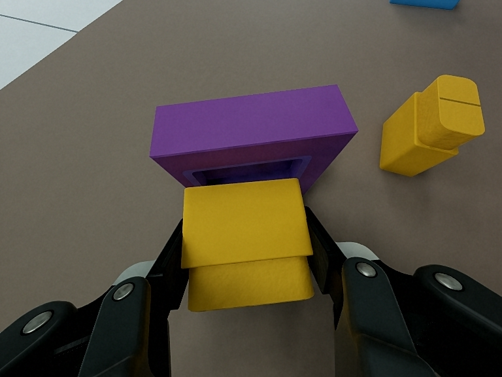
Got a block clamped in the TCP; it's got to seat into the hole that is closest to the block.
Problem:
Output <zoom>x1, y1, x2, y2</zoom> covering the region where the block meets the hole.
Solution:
<zoom>110, 100, 350, 340</zoom>
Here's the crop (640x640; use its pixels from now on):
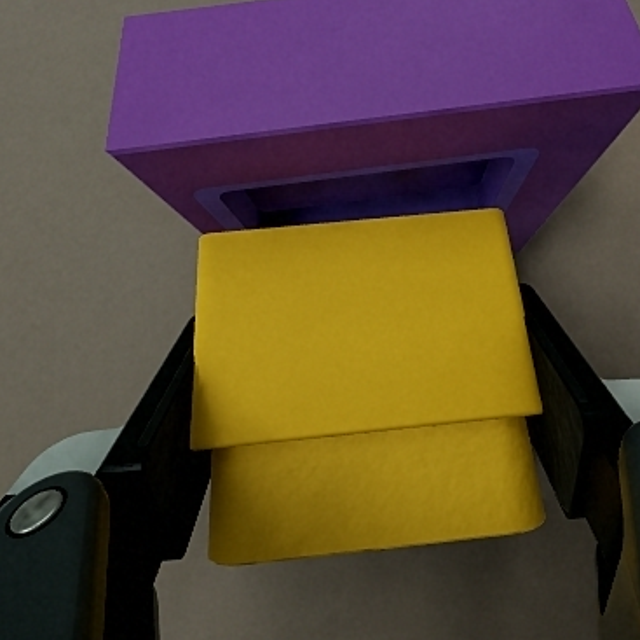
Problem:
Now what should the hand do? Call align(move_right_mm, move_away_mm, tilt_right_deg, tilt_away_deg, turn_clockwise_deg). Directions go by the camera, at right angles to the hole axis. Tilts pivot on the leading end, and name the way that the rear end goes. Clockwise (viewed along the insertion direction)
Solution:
align(4.6, 0.0, 1, 0, -2)
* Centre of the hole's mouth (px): (370, 207)
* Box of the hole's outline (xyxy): [214, 155, 518, 245]
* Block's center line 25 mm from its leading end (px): (365, 357)
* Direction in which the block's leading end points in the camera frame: [-0.10, -0.93, 0.36]
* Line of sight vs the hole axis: 64°
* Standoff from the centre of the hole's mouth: 10 mm
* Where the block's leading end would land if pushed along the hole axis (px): (352, 209)
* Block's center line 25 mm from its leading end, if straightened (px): (367, 356)
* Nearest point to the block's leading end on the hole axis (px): (375, 243)
